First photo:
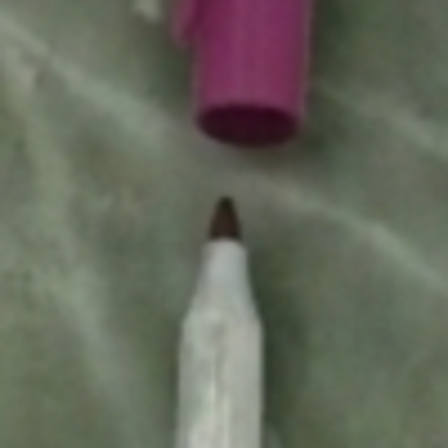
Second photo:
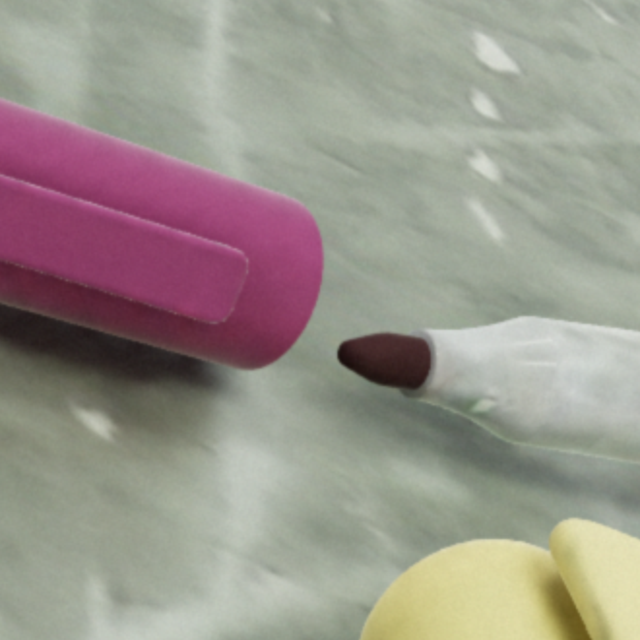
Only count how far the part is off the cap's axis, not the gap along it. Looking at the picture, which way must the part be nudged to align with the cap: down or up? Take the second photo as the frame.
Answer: Up
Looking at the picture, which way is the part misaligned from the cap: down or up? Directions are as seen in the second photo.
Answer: Down
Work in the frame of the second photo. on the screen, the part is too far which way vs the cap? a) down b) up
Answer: a
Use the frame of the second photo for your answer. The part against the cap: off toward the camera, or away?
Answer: toward the camera
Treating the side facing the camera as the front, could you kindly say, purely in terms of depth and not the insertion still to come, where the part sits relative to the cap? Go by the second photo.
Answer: In front of it
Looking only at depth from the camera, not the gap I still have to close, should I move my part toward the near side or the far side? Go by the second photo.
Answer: Toward the far side.
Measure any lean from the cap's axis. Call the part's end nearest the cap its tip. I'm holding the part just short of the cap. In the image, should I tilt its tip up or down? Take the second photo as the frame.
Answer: Up
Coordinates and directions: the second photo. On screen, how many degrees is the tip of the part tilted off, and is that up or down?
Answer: 7°, down
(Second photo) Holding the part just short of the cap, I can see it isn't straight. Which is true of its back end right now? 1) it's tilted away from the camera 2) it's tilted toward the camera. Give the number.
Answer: 2
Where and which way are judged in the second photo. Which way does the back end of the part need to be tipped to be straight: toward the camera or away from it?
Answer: The back end needs to be tipped away from the camera.
